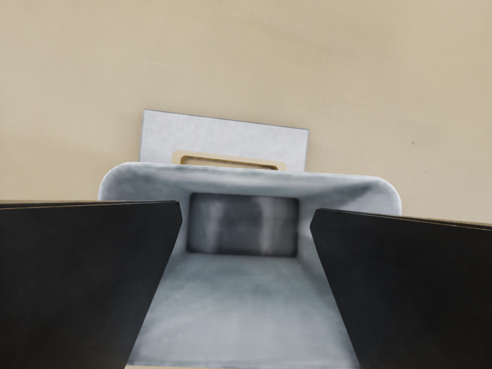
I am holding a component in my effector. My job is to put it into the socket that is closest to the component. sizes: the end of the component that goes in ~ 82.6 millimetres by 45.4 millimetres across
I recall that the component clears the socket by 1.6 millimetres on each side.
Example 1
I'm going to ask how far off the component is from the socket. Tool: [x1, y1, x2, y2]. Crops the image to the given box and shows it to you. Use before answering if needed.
[80, 79, 370, 369]
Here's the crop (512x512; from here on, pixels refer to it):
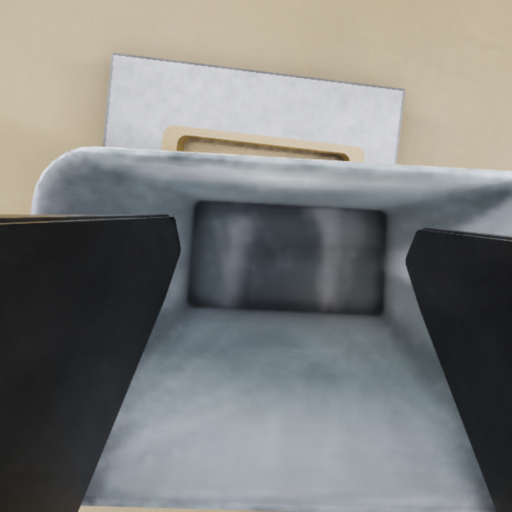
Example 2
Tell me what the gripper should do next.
Tilt the component's back end 6 deg down in the image, pivoting on its leading end. Turn it 3 deg clockwise, as seen from its back end. Move the component 13.3 mm left and 25.9 mm up in the image. Then push it straight in.
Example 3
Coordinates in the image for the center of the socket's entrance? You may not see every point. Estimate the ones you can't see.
(260, 192)
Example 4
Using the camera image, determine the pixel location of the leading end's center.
(288, 257)
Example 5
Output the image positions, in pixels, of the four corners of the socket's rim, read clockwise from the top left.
(178, 134), (350, 154), (339, 249), (168, 232)
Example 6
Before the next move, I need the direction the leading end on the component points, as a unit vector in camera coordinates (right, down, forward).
[-0.04, 0.07, 1.00]
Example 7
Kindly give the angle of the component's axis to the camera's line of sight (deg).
7 deg
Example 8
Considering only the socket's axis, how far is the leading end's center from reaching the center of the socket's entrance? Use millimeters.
Can't tell exactly from nearly end-on: about 15 to 33 mm. A look from the side would settle it.
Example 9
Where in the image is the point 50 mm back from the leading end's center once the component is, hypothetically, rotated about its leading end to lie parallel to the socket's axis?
(293, 299)
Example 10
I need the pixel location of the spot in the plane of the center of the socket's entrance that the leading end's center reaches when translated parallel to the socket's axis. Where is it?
(286, 244)
